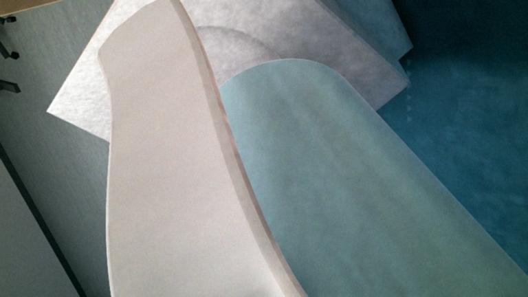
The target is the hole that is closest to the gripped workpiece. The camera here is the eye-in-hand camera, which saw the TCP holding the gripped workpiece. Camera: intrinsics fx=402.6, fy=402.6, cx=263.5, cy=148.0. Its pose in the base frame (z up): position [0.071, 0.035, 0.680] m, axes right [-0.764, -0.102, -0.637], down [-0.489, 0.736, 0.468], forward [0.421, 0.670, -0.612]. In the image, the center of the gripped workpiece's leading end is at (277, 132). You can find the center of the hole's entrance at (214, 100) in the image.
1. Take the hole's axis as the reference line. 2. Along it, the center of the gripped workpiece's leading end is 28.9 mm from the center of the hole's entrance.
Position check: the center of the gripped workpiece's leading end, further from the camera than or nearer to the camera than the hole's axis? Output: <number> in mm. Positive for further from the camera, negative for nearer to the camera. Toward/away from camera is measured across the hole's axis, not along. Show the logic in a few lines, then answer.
Leading end at (277, 132), hole at (214, 100)
Gap along the axis ≈ 28.9 mm
Pushed straight in, it lands at (272, 90)
Its miss has a component of 9.4 px nearer to the camera
Scale that way ≈ 1.84 px/mm
Offset = 9.4 / 1.84 = 5.1 mm
Final answer: -5.1
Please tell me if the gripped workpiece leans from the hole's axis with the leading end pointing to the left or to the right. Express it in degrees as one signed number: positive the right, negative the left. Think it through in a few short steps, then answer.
Leading end at (277, 132)
50 mm back along its center line: (318, 233)
If it were straight, that would be at (290, 239)
The difference has a component of 27.5 px to the right
At about 3.3 px/mm, that's 27.5 / 3.3 = 8.3 mm
Its rear end leans asin(8.3 / 50) = 10° that way, so its leading end points to the left
Final answer: -10
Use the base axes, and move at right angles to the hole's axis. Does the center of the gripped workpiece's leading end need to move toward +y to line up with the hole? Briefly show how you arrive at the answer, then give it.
Move to the right ≈ -26.0 mm, along [-0.73, -0.09, -0.68]
Move further from the camera ≈ 5.1 mm, along [-0.07, 1.00, -0.06]
y: -26.0 × -0.09 + 5.1 × 1.0 = 7.4 mm
Final answer: yes
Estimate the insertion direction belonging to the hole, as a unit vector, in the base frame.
[0.68, 0.00, -0.73]
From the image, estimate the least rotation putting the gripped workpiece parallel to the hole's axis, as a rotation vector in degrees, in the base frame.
[-2, 9, -2]
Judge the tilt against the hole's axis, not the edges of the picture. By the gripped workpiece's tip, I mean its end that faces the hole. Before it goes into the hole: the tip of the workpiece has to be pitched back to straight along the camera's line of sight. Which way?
Toward the lens
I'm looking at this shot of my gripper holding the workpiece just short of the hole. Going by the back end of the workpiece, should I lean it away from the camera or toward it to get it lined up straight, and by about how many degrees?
Away from the camera, 2°
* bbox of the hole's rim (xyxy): [132, 26, 293, 157]
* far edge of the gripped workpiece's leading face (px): (275, 189)
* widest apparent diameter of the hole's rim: 162 px
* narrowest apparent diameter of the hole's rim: 132 px
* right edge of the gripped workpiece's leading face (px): (355, 121)
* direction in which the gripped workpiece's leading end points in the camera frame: [-0.22, -0.64, 0.74]
